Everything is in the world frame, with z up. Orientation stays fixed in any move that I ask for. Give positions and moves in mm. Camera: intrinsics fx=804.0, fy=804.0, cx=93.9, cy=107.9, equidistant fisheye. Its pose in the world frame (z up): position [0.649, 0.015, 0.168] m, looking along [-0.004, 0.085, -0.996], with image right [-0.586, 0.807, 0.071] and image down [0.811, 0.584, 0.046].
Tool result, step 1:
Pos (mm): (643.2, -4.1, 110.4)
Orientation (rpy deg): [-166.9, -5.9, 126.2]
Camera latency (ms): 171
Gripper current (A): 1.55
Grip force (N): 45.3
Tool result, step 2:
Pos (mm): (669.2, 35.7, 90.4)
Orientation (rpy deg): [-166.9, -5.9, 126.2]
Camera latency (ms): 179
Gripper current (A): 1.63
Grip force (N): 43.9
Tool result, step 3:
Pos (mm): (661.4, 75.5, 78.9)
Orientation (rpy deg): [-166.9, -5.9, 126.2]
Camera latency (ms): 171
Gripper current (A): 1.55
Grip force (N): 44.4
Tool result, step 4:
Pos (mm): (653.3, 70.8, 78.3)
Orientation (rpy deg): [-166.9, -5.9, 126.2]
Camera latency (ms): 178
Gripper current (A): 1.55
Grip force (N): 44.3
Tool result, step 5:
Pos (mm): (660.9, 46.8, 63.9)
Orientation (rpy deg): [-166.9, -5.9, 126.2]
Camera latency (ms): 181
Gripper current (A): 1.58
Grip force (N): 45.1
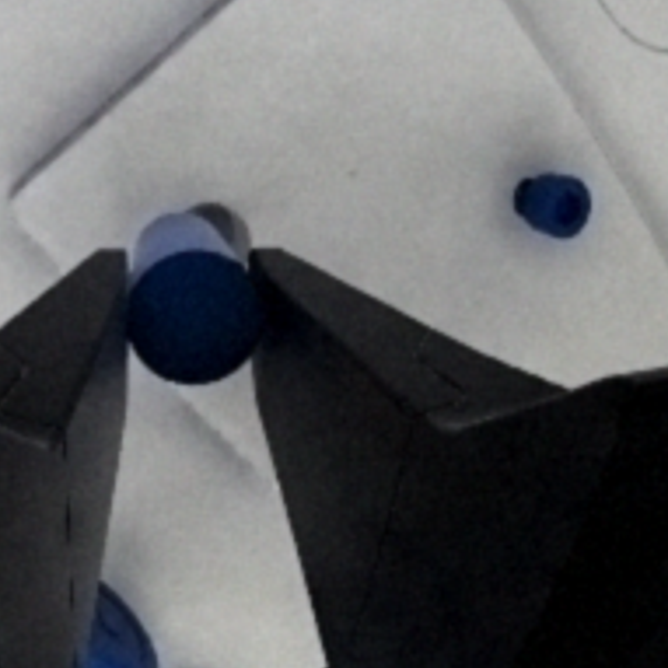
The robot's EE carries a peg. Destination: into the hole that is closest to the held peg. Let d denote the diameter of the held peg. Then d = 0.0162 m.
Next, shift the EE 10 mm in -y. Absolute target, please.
(660.9, 36.8, 63.9)
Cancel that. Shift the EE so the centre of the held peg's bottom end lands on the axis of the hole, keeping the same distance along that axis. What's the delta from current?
(-3.9, 6.9, 0.0)
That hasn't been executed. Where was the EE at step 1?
(643.2, -4.1, 110.4)
